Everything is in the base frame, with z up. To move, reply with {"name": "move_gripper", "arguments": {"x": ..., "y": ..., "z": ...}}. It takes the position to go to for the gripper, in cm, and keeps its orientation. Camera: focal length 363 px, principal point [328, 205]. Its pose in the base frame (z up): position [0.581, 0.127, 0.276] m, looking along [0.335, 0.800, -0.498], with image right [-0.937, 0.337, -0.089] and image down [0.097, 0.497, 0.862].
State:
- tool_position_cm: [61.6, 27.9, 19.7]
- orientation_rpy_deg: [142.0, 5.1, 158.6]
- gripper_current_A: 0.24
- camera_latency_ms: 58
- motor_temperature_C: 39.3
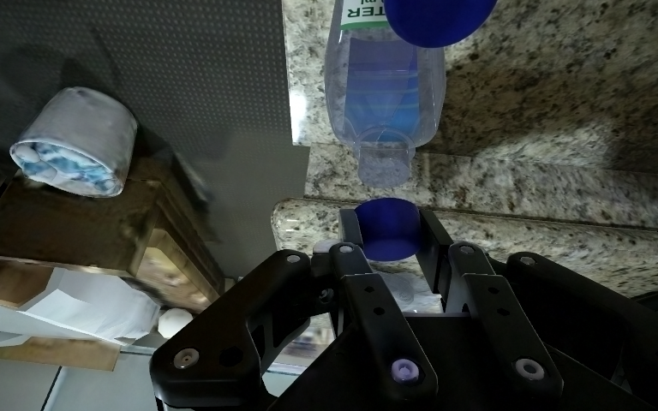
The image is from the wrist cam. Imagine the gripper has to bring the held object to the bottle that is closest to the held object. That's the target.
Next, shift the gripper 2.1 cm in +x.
{"name": "move_gripper", "arguments": {"x": 63.7, "y": 27.9, "z": 19.7}}
